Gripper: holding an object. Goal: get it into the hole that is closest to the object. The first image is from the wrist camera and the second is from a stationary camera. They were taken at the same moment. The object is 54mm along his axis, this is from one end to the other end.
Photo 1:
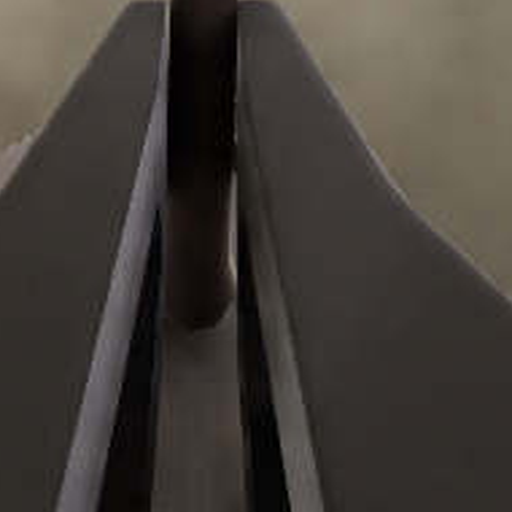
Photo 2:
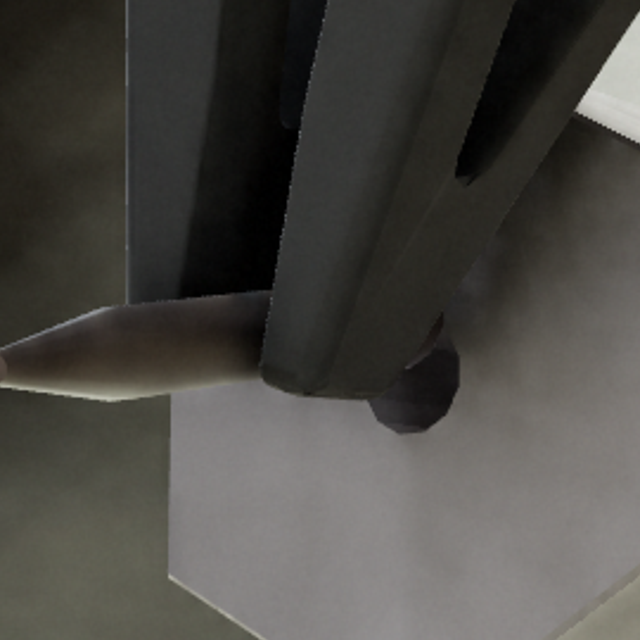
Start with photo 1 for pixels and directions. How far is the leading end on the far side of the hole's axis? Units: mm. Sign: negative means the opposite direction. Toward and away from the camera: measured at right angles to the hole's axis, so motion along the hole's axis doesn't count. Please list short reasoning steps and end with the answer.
Photo 1: leading end at x=195, y=301, hole at x=187, y=290
Photo 2: leading end at x=403, y=316, hole at x=411, y=376
Let g be the gap along the axis, d the offset away from photo 1's camera, and s the offset to the right in photo 1
s ≈ 1.0 mm
In photo 1 it looks -0.5 mm out along the axis: 0.69 g + 0.72 d = -0.5
In photo 2 it looks -3.9 mm across the axis (down is positive): 0.9 d - 0.45 s = -3.9
Solving: g = 3.3 mm, d = -3.8 mm
Answer: -3.8
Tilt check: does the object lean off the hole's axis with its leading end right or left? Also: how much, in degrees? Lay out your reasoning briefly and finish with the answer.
Leading end at x=195, y=301
20 mm back along its center line: x=201, y=101
If it were straight, that would be at x=270, y=122
The difference has a component of 71.7 px left
At about 12.81 px/mm, that's 71.7 / 12.81 = 5.6 mm
Its rear end leans asin(5.6 / 20) = 16° that way, so its leading end points right
Answer: right, 16°
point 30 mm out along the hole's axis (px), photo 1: x=297, y=24
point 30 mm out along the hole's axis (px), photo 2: x=119, y=330
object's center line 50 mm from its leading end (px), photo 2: x=33, y=362
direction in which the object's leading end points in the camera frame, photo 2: [0.22, 0.06, 0.97]
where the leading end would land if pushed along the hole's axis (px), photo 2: x=431, y=321
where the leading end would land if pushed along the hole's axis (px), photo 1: x=183, y=328
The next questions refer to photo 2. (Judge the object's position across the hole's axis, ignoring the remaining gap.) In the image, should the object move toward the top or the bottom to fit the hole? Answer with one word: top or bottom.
bottom
